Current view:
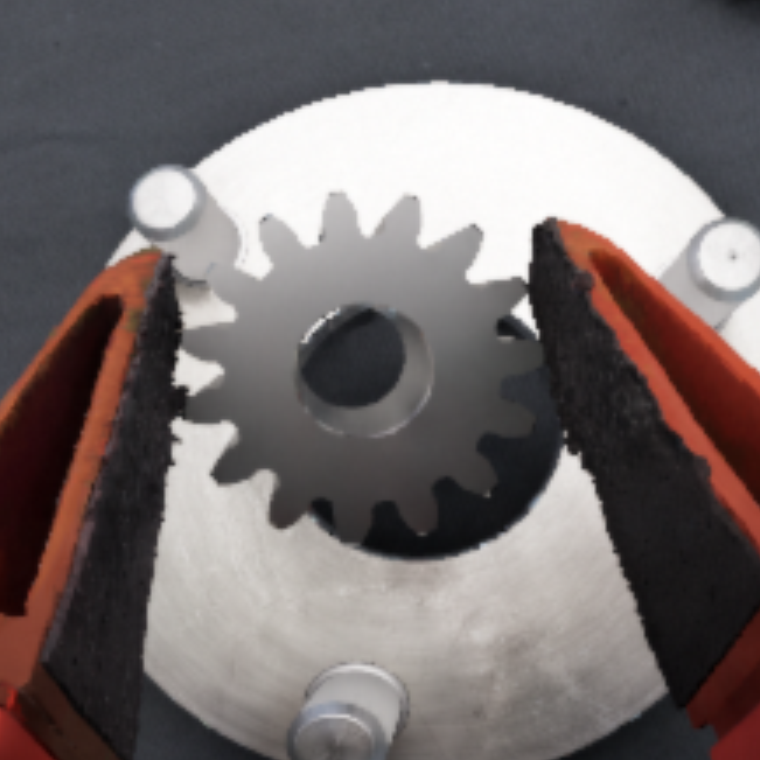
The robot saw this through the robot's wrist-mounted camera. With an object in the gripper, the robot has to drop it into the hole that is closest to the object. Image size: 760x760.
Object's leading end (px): (351, 356)
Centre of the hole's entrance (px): (419, 421)
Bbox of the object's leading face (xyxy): [204, 213, 497, 495]
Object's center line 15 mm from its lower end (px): (358, 364)
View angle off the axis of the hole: 6 degrees
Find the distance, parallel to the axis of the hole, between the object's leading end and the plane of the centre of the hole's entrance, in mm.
Hard to tell from nearly end-on: roughly 28 to 43 mm. A side view would settle it.
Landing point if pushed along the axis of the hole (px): (372, 385)
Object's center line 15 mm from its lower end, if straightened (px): (337, 336)
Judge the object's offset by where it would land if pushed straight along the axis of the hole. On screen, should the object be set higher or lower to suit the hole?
lower
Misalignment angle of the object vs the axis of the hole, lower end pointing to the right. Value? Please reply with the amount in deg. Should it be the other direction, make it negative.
-9
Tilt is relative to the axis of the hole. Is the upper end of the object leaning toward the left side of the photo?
No
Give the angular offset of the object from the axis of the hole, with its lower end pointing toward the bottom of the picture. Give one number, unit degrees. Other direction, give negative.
-14
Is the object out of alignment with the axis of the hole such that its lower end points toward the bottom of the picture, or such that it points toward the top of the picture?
Up
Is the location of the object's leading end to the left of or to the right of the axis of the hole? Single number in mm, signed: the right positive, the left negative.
-8.0
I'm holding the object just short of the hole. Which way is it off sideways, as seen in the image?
Left.
